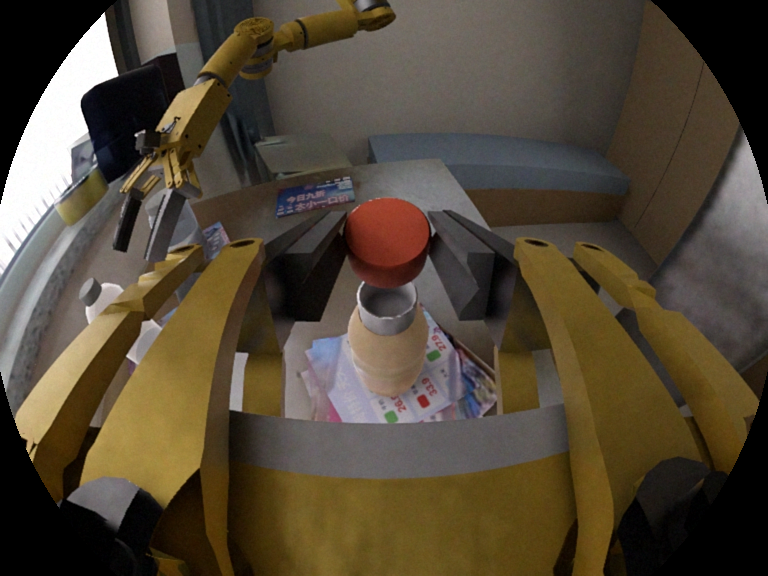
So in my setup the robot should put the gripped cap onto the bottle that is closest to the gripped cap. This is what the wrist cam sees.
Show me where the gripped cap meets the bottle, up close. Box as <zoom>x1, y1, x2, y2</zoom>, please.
<zoom>290, 170, 460, 340</zoom>
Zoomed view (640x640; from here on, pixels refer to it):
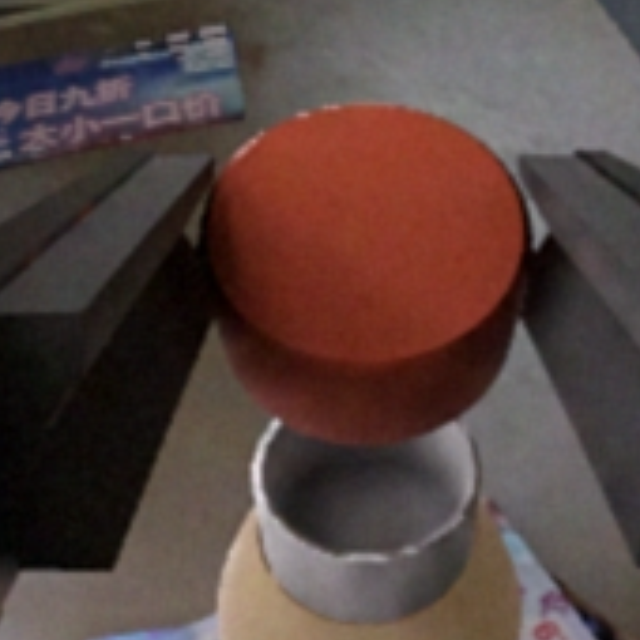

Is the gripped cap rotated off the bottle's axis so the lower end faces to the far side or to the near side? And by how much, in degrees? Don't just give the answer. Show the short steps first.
If it were straight, the gripped cap would be seen about 46° from end-on
It's seen about 30° from end-on
Its tail end leans 46 - 30 = 16° to the near side, so its lower end points to the far side
=> Far side, 16°

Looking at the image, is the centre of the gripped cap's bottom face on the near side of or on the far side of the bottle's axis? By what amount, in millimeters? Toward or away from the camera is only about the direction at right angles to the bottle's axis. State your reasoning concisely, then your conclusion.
Lower end at (367, 307), bottle at (367, 467)
Gap along the axis ≈ 32.4 mm
Pushed straight on, it lands at (368, 455)
Its miss has a component of 12.6 px to the far side
Scale that way ≈ 5.07 px/mm
Offset = 12.6 / 5.07 = 2.5 mm
=> Far side, 2.5 mm

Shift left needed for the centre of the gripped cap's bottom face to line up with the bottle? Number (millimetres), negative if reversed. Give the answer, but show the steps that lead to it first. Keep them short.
Lower end at (367, 307), bottle at (367, 467)
Gap along the axis ≈ 32.4 mm
Pushed straight on, it lands at (368, 455)
Its miss has a component of 1.3 px right
Scale that way ≈ 6.36 px/mm
Offset = 1.3 / 6.36 = 0.2 mm
=> 0.2

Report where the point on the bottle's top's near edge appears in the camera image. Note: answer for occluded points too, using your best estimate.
(368, 567)

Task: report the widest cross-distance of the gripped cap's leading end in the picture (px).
297 px

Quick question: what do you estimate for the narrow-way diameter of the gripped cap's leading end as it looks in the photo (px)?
255 px

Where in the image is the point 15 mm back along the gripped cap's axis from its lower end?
(365, 245)

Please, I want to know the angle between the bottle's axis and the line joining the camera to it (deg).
37°

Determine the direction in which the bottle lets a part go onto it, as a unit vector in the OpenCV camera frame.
[0.02, 0.62, 0.79]

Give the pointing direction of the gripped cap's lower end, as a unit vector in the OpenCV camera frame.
[0.02, 0.39, 0.92]

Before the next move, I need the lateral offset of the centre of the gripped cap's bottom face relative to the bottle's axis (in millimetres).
2.5 mm
